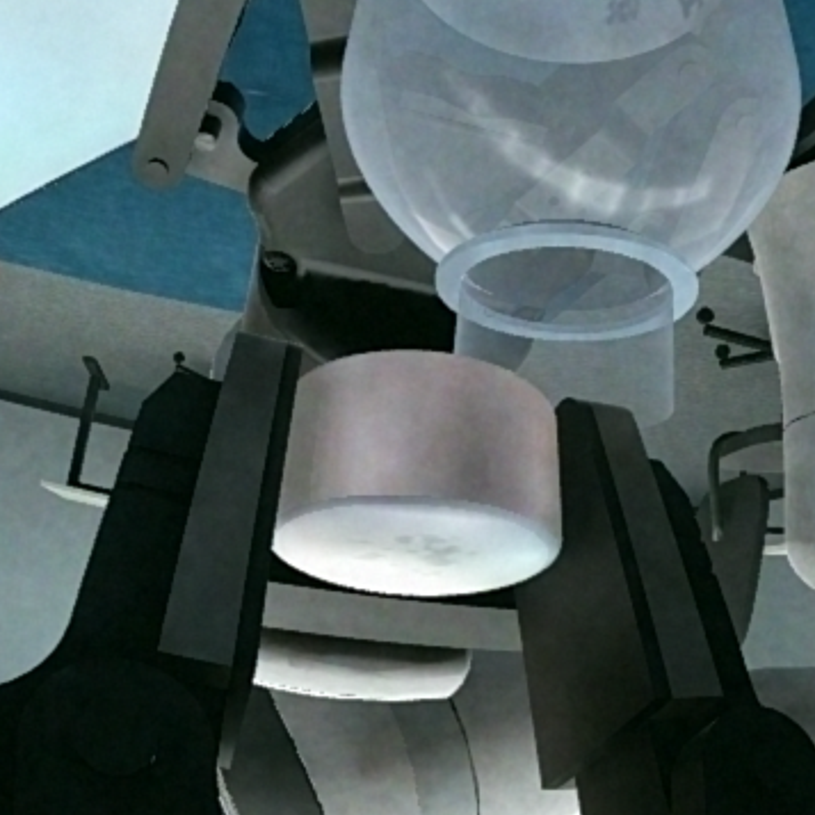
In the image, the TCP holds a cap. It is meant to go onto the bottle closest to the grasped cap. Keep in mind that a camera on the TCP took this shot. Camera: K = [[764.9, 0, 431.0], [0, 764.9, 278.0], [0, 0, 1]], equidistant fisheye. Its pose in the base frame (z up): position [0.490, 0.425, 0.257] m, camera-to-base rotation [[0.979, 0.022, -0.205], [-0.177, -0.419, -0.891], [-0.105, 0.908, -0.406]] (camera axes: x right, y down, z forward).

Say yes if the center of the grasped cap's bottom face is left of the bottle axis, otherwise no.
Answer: Yes
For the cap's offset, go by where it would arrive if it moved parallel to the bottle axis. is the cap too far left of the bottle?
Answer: yes
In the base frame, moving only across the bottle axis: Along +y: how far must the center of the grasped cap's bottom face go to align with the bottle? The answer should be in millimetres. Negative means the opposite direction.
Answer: -3
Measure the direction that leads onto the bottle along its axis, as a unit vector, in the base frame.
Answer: [0.00, 0.00, -1.00]
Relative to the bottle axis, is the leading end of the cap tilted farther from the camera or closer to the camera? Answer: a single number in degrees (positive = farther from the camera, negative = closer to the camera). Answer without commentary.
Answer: 16
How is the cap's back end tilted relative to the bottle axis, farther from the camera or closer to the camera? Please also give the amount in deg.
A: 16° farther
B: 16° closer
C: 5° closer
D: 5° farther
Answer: B
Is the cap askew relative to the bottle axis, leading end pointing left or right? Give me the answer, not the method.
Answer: Left
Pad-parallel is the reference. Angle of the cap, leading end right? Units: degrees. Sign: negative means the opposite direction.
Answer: 0
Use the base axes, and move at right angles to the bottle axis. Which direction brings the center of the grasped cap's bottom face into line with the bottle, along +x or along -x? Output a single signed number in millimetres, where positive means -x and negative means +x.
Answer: -15
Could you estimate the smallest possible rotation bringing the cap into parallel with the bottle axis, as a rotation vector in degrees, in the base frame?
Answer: [15, -7, 0]
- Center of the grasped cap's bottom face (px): (417, 426)
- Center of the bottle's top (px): (566, 295)
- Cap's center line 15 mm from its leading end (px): (411, 556)
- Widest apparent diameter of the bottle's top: 263 px
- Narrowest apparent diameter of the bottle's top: 108 px
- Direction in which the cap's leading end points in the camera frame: [0.04, -0.77, 0.64]
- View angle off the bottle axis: 67°
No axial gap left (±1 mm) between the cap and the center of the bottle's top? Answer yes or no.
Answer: No
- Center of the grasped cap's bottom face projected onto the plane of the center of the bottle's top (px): (434, 283)
